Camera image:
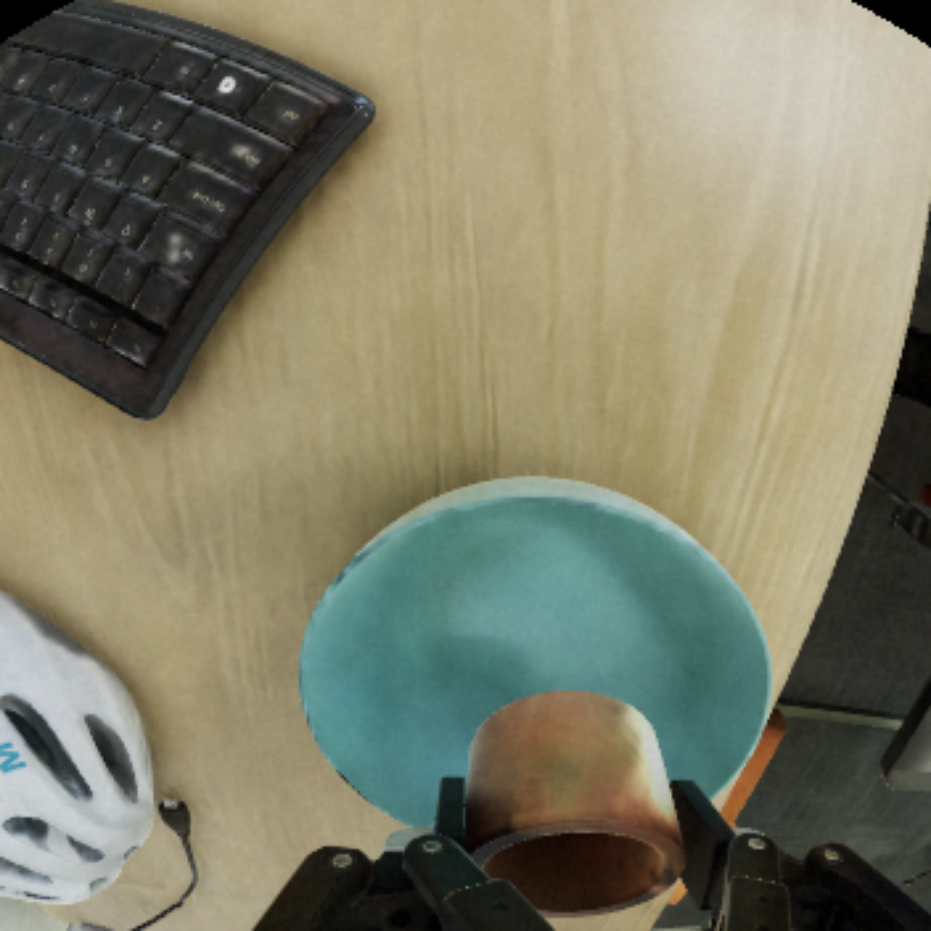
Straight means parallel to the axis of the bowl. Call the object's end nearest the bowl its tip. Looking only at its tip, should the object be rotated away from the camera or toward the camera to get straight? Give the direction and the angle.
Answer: Away from the camera, 6°
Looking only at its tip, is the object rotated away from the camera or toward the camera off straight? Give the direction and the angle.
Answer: Toward the camera, 6°
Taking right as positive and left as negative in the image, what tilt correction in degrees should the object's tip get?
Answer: 2°
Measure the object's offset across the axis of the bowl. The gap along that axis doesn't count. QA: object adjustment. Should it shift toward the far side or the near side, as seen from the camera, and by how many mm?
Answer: Far side, 10.5 mm
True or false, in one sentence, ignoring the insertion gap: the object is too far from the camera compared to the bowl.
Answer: False, it is not too far from the camera.
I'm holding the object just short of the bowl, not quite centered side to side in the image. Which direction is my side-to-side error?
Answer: Rightward.
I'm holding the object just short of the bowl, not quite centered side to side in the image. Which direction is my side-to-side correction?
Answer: Leftward.
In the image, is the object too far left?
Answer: No
